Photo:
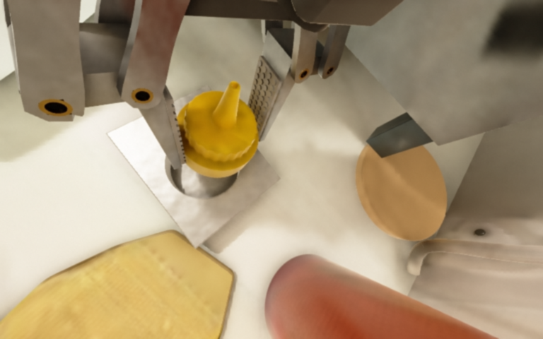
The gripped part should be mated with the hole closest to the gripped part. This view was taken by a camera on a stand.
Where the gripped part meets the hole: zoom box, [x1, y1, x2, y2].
[100, 60, 290, 250]
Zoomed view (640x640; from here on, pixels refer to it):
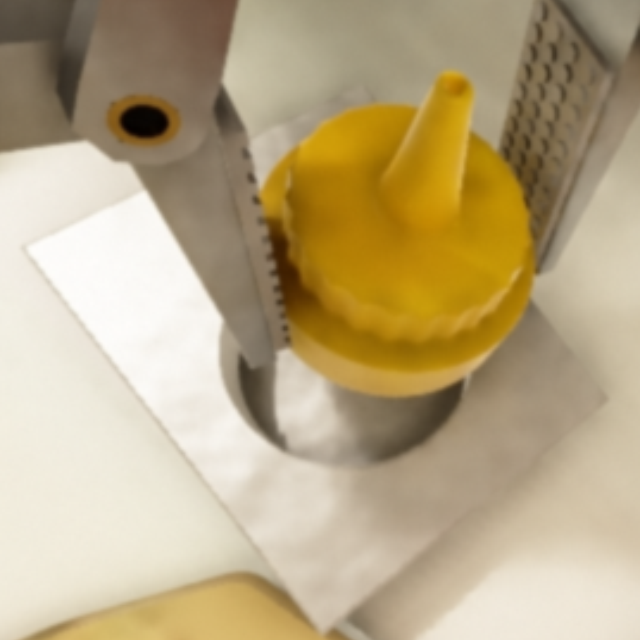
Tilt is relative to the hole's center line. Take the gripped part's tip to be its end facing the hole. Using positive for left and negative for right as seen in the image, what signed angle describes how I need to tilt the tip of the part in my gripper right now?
-8°
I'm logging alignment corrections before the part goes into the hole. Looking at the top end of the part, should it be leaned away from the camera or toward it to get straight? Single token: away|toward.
toward
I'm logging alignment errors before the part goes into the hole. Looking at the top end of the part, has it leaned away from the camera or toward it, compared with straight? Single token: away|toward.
away
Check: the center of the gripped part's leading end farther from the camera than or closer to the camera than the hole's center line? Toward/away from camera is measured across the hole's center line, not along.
farther
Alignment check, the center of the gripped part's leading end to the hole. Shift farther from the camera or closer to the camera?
closer
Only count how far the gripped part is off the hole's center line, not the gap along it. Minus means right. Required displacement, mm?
10.6 mm
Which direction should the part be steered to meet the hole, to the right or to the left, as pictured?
It should be steered to the left.
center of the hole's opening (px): [353, 345]
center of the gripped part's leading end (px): [393, 281]
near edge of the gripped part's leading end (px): [412, 396]
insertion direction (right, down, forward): [-0.27, 0.21, 0.94]
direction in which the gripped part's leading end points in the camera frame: [-0.40, 0.27, 0.88]
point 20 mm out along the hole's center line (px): [345, 319]
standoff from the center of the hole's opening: 6.4 mm
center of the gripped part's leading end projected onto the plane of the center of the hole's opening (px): [393, 290]
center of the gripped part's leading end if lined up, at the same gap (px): [350, 338]
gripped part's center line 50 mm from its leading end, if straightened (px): [388, 163]
